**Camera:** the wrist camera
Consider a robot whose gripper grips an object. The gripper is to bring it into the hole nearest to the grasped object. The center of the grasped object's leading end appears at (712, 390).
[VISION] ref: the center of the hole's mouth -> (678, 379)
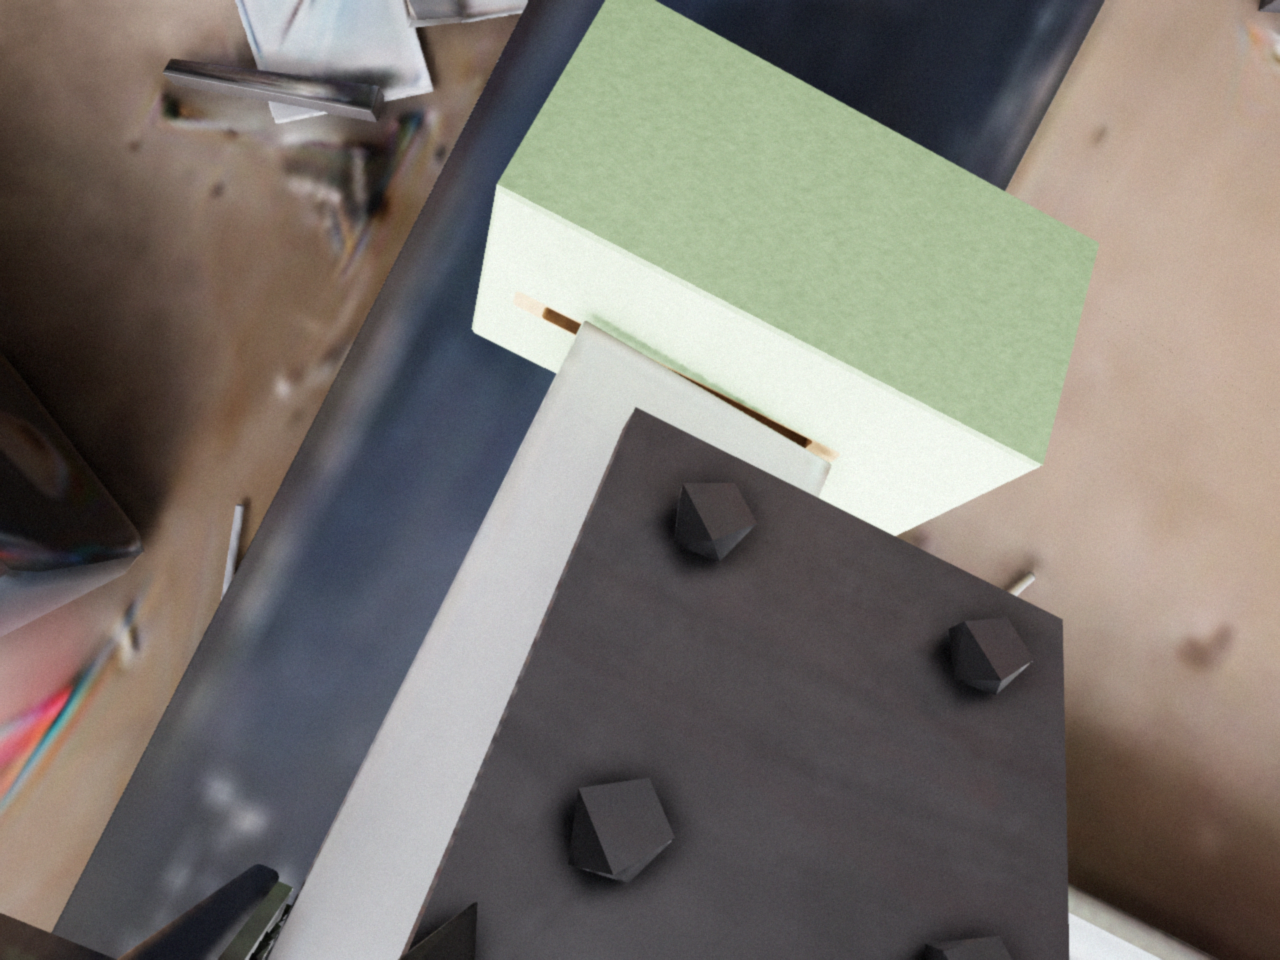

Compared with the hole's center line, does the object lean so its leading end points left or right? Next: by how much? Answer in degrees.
0°
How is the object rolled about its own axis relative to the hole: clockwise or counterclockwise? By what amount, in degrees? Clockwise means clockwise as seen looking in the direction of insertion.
Clockwise, 6°
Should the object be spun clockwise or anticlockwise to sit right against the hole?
anticlockwise
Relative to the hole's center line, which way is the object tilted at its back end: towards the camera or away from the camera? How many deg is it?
Away, 9°
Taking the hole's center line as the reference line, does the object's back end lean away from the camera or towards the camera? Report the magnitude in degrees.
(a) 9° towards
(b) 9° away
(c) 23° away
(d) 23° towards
b
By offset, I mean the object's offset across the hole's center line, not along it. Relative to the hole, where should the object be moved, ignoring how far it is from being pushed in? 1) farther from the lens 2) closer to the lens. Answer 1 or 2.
1
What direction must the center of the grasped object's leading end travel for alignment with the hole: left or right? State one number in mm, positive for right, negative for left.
-5.0
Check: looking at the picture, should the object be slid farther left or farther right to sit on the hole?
Farther left
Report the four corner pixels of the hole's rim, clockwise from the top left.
(545, 305), (813, 441), (803, 449), (541, 317)
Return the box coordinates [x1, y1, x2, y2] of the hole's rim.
[541, 305, 813, 449]
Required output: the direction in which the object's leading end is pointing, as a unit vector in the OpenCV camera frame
[0.40, -0.89, 0.23]
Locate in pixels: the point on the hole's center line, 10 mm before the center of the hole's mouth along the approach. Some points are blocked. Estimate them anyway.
(651, 438)
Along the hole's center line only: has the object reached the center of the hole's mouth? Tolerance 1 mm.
Yes
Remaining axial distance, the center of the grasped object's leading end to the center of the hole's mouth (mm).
0.8 mm
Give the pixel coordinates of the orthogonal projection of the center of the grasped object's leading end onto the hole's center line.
(676, 384)
